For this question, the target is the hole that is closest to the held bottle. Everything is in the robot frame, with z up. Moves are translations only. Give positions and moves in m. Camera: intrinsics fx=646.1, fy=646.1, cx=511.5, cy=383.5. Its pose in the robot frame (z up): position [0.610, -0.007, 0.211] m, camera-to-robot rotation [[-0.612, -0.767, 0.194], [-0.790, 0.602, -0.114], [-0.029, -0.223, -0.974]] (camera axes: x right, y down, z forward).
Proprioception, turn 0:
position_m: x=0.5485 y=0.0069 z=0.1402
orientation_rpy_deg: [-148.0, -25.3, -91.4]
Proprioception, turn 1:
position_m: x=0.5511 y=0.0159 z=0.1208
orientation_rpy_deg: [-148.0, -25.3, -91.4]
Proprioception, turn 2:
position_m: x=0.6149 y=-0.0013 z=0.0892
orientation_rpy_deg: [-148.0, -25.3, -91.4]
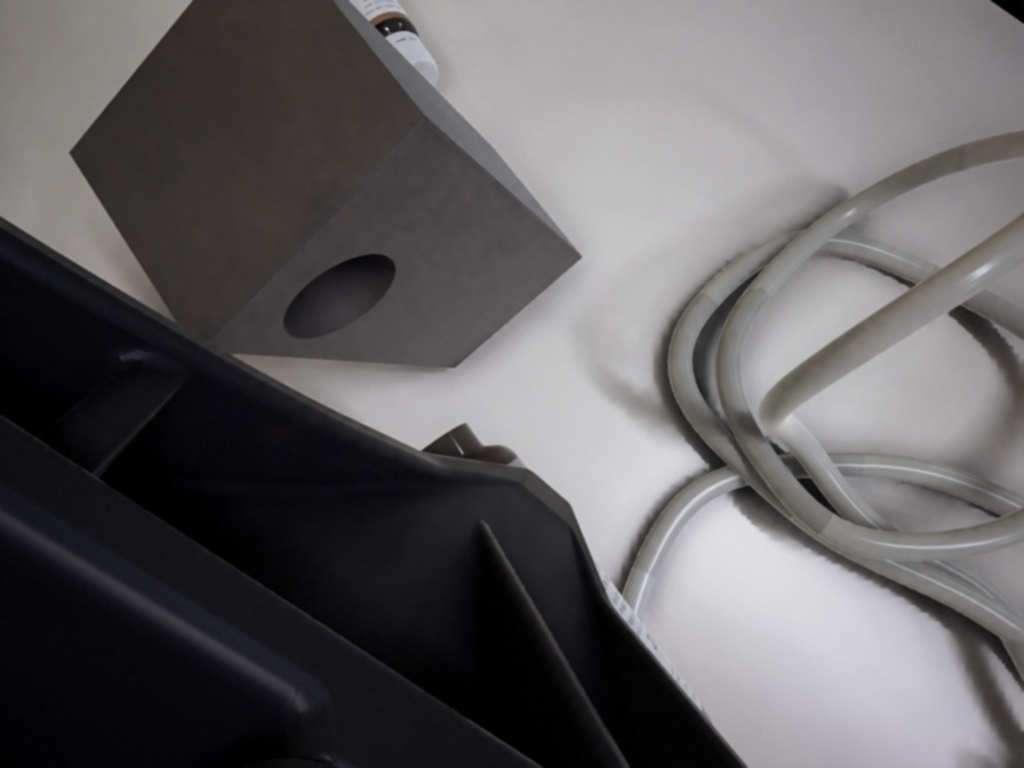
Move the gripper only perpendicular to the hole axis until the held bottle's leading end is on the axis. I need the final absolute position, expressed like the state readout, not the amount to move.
x=0.6148 y=-0.0037 z=0.0875

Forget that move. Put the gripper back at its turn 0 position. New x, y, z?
x=0.5485 y=0.0069 z=0.1402
